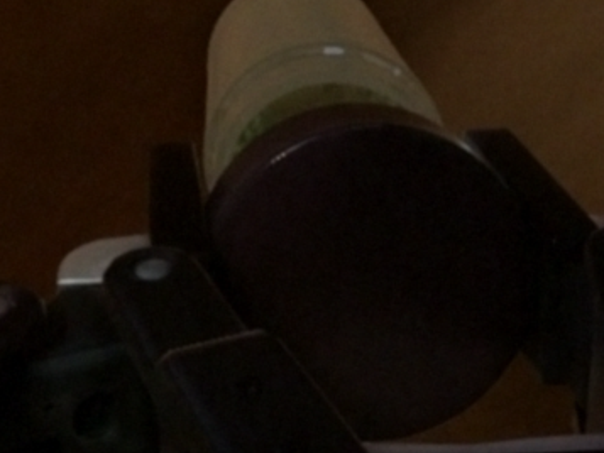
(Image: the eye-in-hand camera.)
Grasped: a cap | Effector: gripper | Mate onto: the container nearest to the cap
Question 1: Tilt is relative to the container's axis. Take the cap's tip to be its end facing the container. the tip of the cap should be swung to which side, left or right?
right
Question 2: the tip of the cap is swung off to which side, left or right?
left
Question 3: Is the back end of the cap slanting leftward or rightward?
It slants rightward.
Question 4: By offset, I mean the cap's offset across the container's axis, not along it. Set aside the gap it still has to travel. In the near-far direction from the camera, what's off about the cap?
It's too far from the camera.
